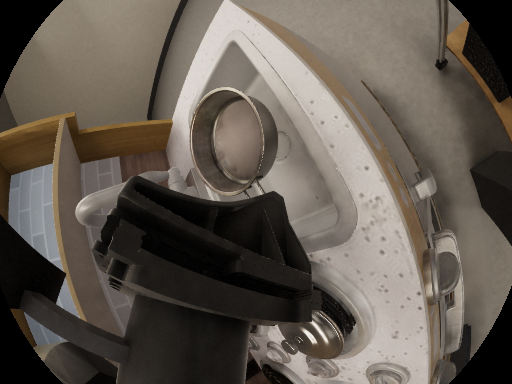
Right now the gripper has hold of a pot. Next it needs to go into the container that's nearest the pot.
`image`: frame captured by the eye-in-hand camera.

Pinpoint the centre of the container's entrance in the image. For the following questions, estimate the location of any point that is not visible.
[234, 147]
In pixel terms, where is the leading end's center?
[241, 140]
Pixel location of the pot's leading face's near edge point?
[278, 138]
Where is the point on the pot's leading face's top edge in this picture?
[239, 98]
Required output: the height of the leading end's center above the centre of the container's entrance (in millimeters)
9 mm
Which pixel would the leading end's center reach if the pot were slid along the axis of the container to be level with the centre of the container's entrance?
[248, 140]
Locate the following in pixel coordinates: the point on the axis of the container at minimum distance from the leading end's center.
[227, 148]
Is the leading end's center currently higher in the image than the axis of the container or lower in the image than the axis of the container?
higher
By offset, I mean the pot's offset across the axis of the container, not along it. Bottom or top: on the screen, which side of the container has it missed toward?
top
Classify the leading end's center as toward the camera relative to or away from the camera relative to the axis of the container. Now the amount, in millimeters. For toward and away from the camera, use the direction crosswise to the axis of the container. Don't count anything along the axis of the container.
toward, 27 mm
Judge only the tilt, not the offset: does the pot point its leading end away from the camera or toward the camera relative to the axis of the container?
away
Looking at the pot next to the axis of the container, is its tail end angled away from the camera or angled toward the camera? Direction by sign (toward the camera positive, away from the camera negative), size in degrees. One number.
10
